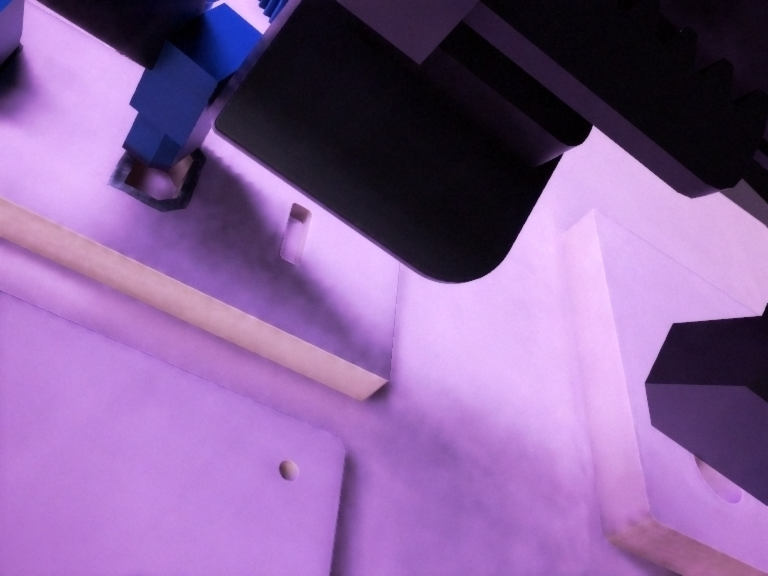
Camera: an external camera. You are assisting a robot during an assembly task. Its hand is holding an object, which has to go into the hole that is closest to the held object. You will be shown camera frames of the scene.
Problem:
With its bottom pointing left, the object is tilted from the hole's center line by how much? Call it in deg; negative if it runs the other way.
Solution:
-1
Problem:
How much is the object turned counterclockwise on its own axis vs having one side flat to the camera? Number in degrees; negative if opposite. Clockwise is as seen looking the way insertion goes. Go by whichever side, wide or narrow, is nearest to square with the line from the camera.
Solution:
-16
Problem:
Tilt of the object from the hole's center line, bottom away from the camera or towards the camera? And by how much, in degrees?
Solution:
0 deg
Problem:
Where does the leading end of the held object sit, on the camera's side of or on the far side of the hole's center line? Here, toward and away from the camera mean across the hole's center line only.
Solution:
Far side
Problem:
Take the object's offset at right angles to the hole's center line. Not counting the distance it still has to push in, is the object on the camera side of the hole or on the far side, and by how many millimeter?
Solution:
On the far side, 3 mm.
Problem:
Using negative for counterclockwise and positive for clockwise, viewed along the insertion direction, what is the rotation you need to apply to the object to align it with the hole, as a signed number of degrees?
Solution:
-17°
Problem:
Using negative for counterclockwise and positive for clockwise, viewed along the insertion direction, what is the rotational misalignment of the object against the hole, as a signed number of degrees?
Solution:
+17°
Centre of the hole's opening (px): [163, 165]
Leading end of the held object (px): [167, 143]
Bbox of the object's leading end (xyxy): [124, 112, 200, 170]
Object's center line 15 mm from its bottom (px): [197, 85]
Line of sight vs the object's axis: 51 deg
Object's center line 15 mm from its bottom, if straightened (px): [198, 86]
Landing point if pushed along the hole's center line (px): [162, 152]
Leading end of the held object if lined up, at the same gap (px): [168, 156]
